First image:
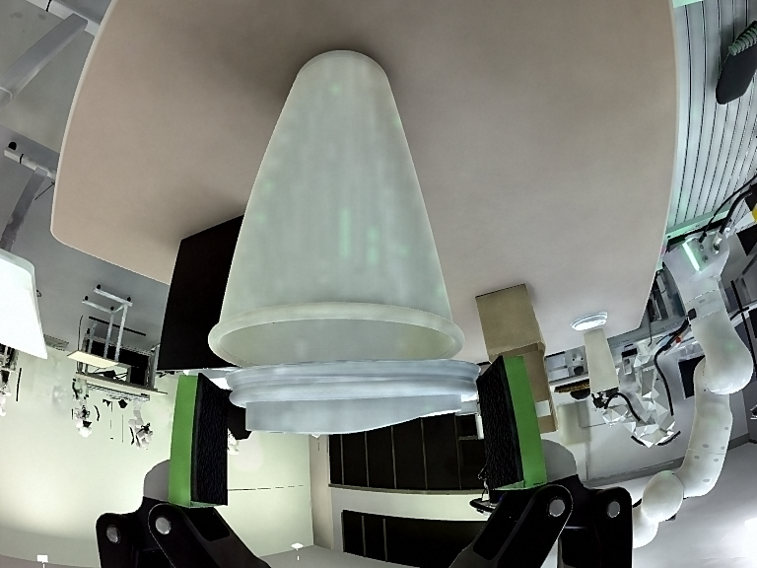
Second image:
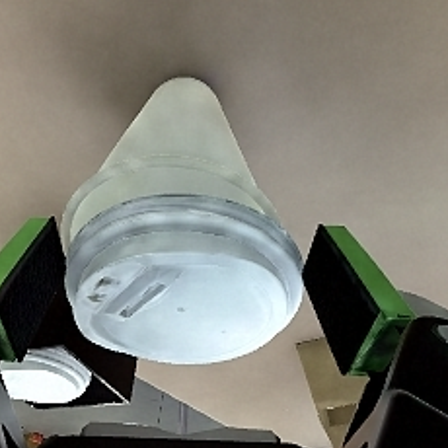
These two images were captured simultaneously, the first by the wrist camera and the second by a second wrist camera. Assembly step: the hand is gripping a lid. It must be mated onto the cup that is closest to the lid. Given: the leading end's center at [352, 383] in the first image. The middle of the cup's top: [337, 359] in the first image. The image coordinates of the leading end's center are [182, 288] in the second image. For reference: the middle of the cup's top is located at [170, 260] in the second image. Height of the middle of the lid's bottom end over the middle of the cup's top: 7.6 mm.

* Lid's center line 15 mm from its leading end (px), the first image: [354, 423]
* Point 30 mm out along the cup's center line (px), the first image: [339, 444]
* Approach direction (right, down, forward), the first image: [-0.05, -0.90, 0.43]
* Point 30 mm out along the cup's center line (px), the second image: [164, 325]
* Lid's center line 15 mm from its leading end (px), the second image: [180, 321]
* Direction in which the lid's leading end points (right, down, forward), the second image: [0.05, -0.68, 0.73]
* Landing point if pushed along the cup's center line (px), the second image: [182, 274]
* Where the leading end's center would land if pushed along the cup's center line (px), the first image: [352, 363]
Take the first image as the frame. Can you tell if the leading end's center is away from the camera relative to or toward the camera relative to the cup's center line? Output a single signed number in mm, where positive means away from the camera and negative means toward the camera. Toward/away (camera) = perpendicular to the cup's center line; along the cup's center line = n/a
7.6
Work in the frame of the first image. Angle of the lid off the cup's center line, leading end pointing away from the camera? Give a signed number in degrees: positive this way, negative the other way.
-1
